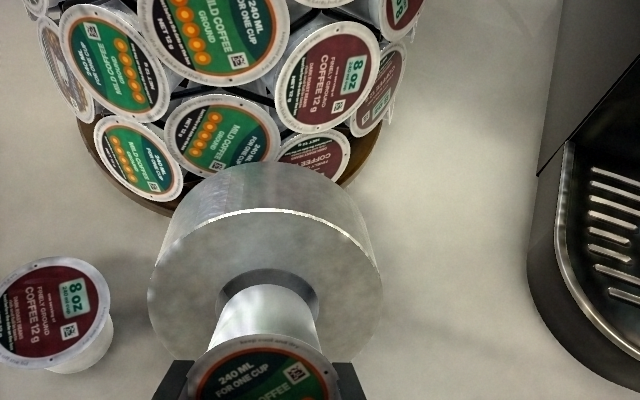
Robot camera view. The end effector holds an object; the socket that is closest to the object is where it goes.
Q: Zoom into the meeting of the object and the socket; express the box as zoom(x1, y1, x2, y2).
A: zoom(180, 170, 410, 400)
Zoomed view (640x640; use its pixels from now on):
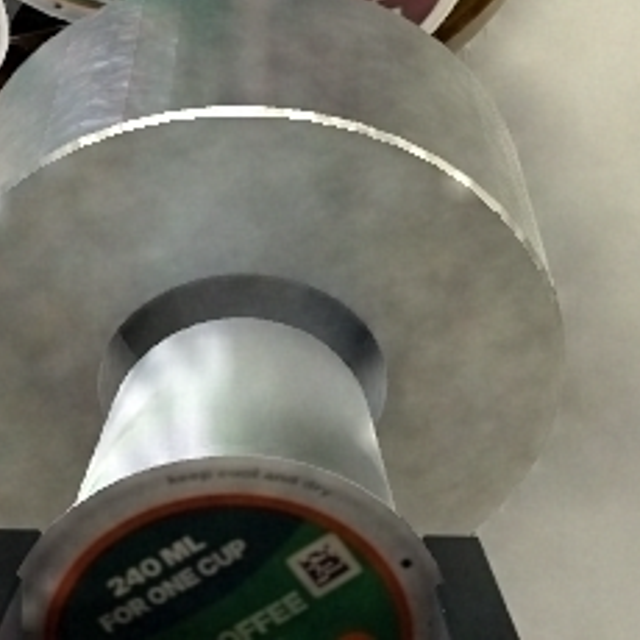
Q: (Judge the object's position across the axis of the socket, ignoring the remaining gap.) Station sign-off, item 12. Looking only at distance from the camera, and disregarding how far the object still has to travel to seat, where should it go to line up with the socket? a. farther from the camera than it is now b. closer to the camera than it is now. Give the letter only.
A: b
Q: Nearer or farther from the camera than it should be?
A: farther
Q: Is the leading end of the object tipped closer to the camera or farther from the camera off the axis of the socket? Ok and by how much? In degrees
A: 9.7 degrees farther
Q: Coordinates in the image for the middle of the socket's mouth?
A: (243, 389)
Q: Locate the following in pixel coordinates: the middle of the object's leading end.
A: (241, 424)
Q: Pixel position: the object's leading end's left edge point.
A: (114, 422)
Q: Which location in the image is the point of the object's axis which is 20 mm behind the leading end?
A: (236, 512)
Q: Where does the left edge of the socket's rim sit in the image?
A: (97, 388)
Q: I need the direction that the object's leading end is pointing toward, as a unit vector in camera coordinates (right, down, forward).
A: [-0.07, -0.34, 0.94]
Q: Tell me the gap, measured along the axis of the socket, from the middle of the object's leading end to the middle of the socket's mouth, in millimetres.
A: 6
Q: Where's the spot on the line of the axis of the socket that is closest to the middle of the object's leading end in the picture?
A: (243, 419)
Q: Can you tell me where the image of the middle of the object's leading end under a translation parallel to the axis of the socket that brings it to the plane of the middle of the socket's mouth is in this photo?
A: (242, 393)
